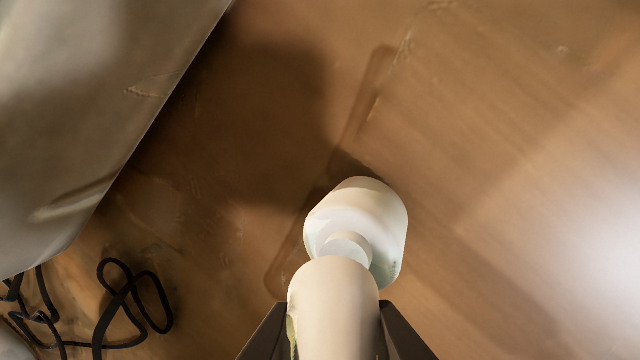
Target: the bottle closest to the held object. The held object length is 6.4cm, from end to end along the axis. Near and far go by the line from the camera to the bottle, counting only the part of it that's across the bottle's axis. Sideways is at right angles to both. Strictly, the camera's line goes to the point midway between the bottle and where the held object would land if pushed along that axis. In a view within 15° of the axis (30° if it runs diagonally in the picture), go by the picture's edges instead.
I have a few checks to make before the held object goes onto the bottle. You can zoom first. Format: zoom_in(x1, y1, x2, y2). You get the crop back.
zoom_in(270, 160, 470, 360)
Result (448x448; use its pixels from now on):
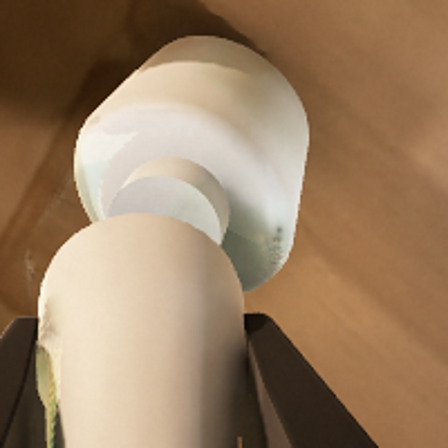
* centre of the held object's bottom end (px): (141, 297)
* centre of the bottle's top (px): (162, 230)
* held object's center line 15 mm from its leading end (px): (140, 381)
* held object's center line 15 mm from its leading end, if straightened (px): (108, 362)
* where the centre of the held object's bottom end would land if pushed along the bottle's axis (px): (165, 249)
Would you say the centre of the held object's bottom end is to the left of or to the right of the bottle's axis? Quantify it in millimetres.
2 mm right
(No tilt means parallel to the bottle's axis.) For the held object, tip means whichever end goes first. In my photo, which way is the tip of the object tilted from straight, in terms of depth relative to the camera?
Toward the camera
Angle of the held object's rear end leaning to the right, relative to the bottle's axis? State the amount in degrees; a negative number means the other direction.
15
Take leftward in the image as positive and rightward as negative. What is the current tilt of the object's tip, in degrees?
15°
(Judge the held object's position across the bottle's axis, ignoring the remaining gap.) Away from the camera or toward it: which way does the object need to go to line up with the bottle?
toward
